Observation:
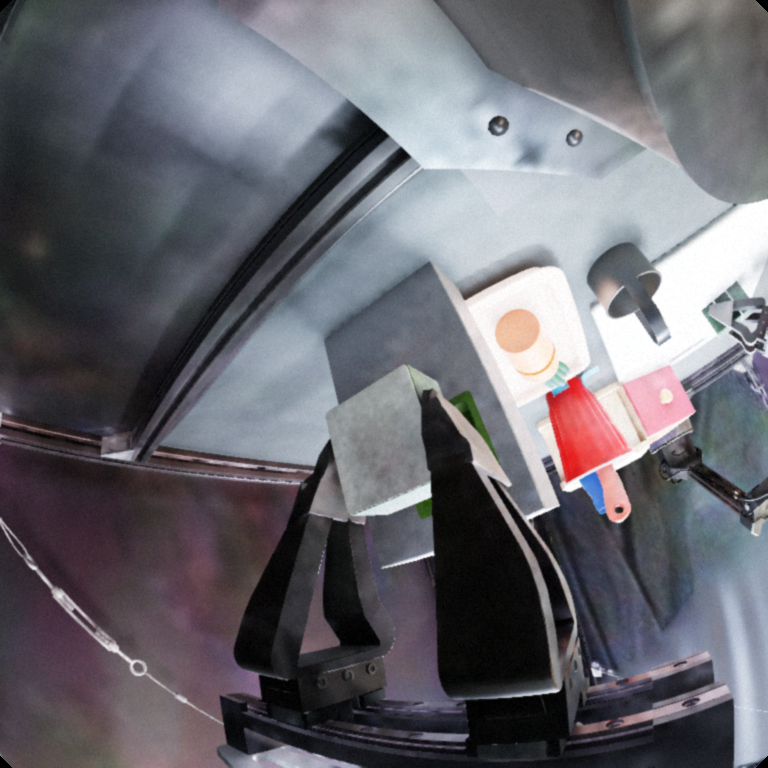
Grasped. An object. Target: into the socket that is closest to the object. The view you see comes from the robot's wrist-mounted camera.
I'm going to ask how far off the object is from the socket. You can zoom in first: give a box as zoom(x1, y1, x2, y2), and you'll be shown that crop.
zoom(310, 290, 610, 590)
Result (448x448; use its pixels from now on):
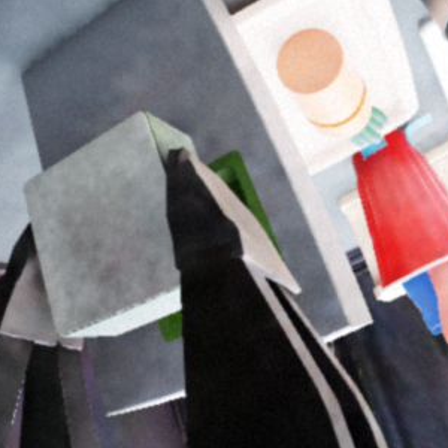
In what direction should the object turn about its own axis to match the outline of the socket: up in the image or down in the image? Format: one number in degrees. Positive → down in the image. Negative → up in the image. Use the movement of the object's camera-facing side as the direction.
-1
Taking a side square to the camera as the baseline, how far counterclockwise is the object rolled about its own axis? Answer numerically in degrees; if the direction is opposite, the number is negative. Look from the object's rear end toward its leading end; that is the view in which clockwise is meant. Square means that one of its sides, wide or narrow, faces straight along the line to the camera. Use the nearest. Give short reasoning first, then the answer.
Across its leading end, its midline runs from (130, 169) to (176, 312)
Square to the camera, that would run from (169, 160) to (134, 314)
So it's rolled about 34° counterclockwise
Answer: 34
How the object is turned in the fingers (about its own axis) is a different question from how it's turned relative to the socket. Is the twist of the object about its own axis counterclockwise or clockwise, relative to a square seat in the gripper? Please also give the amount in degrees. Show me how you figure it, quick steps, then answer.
Across its leading end, its midline runs from (130, 169) to (176, 312)
Square in the fingers, that would run from (134, 167) to (171, 314)
So it's rolled about 4° counterclockwise
Answer: Counterclockwise, 4°
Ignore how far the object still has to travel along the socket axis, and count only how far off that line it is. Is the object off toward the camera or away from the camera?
toward the camera
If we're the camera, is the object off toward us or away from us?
toward us
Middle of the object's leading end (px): (152, 237)
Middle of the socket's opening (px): (201, 247)
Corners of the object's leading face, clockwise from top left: (77, 200), (190, 134), (245, 282), (113, 337)
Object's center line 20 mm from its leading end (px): (101, 226)
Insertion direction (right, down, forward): [0.59, 0.26, 0.77]
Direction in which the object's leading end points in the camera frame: [0.59, 0.26, 0.77]
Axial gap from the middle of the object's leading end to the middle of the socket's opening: 39.2 mm
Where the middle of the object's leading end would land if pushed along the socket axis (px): (221, 252)
